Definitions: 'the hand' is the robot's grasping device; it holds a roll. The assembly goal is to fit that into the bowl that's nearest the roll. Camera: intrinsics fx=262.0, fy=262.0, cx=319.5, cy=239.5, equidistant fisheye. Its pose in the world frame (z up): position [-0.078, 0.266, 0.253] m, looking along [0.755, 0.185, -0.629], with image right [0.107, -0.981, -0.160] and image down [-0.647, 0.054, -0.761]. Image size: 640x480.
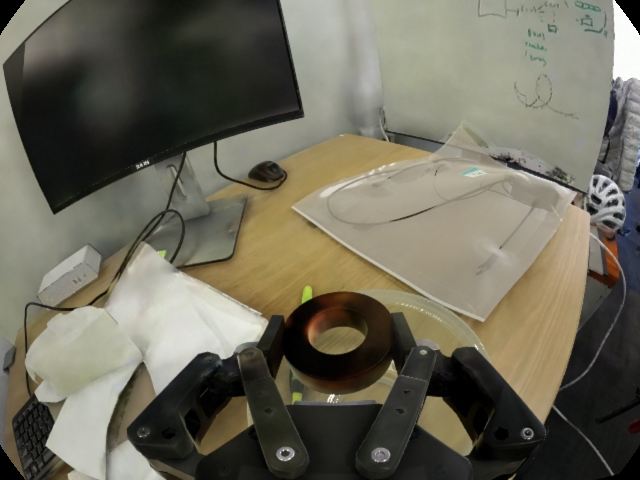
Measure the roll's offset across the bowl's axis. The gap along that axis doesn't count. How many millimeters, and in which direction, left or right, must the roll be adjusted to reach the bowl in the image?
20 mm, right

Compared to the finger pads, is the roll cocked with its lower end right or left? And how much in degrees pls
5° right

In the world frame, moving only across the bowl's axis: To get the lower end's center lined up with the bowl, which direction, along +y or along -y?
-y

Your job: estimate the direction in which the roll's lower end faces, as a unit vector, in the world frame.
[-0.16, -0.01, -0.99]

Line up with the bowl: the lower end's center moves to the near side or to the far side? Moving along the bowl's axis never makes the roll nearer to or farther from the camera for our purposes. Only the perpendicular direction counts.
Near side

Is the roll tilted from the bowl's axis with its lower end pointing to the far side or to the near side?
Near side

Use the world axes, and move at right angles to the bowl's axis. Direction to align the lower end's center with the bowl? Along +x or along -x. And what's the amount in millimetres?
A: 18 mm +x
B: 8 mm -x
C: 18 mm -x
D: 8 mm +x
C

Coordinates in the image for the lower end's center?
(340, 348)

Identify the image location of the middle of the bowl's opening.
(375, 390)

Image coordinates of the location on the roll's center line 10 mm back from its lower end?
(338, 338)

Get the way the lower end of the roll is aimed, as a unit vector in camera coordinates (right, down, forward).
[0.15, 0.85, 0.50]

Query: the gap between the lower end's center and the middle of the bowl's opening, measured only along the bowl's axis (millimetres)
30

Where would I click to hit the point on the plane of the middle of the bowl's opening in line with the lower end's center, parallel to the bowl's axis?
(344, 366)

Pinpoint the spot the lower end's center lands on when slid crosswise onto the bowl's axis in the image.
(376, 375)
